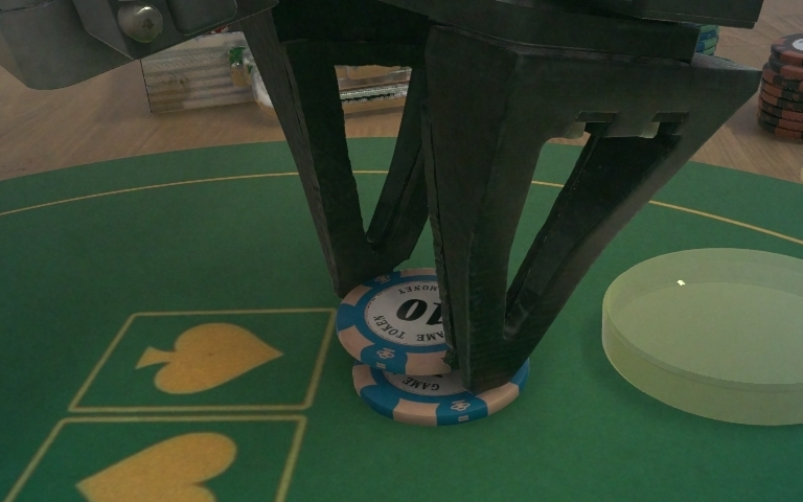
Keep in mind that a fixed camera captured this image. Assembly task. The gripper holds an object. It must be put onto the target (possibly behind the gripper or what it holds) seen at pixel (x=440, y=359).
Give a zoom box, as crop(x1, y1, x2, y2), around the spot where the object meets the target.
crop(210, 102, 610, 502)
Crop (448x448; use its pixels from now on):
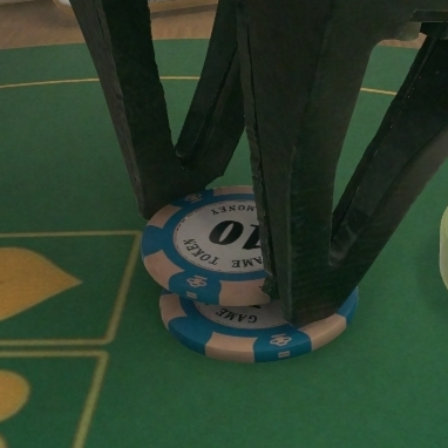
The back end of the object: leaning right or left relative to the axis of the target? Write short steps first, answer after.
Bottom at (238, 247)
10 mm back along its center line: (237, 206)
If it were straight, that would be at (235, 205)
The difference has a component of 1.7 px right
At about 4.99 px/mm, that's 1.7 / 4.99 = 0.3 mm
Its back end leans asin(0.3 / 10) = 2° that way, so its bottom points left
Final answer: right
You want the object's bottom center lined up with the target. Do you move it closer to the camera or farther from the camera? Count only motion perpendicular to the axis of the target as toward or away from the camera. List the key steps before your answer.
Bottom at (238, 247), target at (258, 288)
Gap along the axis ≈ 5.3 mm
Pushed straight on, it lands at (240, 269)
Its miss has a component of 20.1 px farther from the camera
Scale that way ≈ 2.7 px/mm
Offset = 20.1 / 2.7 = 7.4 mm
Final answer: closer
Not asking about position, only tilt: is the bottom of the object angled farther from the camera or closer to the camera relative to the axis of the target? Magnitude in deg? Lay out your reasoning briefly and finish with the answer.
If it were straight, the object would be seen about 59° from end-on
It's seen about 55° from end-on
Its back end leans 59 - 55 = 4° closer to the camera, so its bottom points farther from the camera
Final answer: 4° farther
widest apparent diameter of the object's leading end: 194 px
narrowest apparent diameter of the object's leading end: 111 px
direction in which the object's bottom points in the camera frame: [0.04, 0.86, 0.50]
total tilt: 4°
